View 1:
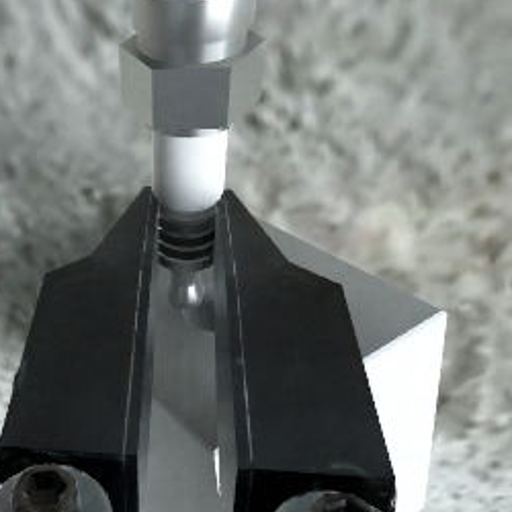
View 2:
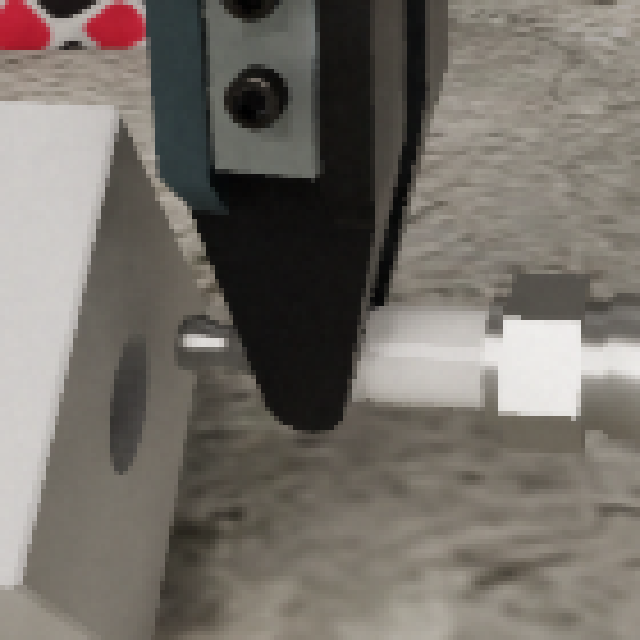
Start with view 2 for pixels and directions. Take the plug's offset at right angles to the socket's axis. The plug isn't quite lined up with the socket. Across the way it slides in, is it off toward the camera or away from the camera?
away

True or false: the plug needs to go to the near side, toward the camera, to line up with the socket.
True

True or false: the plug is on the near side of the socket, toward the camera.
False

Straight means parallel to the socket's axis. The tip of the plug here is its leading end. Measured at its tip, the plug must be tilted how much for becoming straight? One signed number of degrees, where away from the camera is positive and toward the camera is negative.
-8.6°

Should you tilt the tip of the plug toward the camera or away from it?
toward

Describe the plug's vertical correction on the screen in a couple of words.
Move it down

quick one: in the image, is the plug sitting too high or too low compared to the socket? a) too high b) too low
a

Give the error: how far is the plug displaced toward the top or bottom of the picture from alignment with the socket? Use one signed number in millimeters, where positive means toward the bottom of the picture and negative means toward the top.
-6 mm
